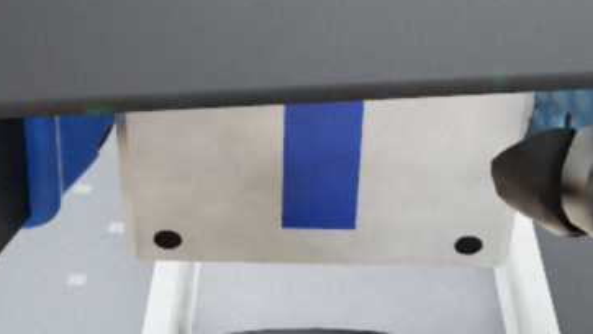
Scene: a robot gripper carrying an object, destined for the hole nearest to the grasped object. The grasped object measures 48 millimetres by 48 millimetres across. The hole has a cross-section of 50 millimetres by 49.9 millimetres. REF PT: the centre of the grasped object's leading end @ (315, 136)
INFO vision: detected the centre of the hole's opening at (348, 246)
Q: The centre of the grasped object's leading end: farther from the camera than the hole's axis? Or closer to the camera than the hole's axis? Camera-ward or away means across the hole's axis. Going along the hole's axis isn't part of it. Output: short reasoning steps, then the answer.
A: Lower end at (315, 136), hole at (348, 246)
Gap along the axis ≈ 25.3 mm
Pushed straight in, it lands at (309, 288)
Its miss has a component of 43.8 px closer to the camera
Scale that way ≈ 3.86 px/mm
Offset = 43.8 / 3.86 = 11.3 mm
Final answer: Closer

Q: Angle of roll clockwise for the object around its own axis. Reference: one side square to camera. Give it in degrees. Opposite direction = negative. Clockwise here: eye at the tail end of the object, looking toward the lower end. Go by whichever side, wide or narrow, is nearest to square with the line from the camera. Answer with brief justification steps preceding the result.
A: Across its lower end, its midline runs from (142, 133) to (488, 139)
Square to the camera, that would run from (142, 128) to (488, 144)
So it's rolled about 2° counterclockwise
Final answer: -2

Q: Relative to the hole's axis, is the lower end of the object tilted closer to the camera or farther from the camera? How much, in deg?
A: 15° farther

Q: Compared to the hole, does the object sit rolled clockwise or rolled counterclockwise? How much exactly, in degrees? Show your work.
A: Across its lower end, its midline runs from (142, 133) to (488, 139)
Matched to the hole, that would run from (142, 130) to (488, 142)
So it's rolled about 1° counterclockwise
Final answer: 1° counterclockwise

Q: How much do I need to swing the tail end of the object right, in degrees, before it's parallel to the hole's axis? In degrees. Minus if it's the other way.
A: 0

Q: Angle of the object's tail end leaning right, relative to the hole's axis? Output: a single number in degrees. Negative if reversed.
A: 0
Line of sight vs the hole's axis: 56°
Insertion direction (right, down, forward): [-0.02, 0.92, 0.39]
